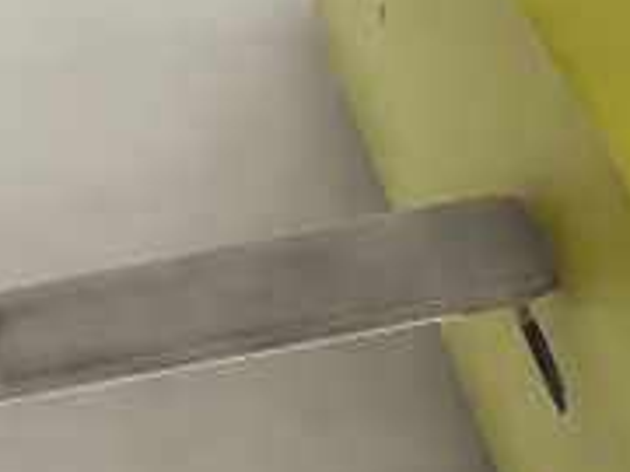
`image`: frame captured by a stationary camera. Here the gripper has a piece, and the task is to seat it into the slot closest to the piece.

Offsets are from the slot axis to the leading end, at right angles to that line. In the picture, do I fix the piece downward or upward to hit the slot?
Fix it downward in the picture.

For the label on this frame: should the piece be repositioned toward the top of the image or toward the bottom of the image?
Bottom

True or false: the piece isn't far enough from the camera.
True

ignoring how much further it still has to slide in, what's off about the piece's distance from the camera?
it's too close

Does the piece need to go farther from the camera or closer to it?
Farther from the camera, by 7.0 mm.

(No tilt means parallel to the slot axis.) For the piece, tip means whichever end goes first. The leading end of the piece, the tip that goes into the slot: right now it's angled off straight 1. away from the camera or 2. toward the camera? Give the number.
2

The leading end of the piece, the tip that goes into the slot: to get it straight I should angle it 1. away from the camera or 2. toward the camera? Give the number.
1

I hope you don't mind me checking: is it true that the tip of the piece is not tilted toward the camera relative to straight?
No

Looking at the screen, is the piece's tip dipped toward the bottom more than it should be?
No

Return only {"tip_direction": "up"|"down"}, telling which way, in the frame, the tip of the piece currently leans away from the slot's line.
{"tip_direction": "up"}
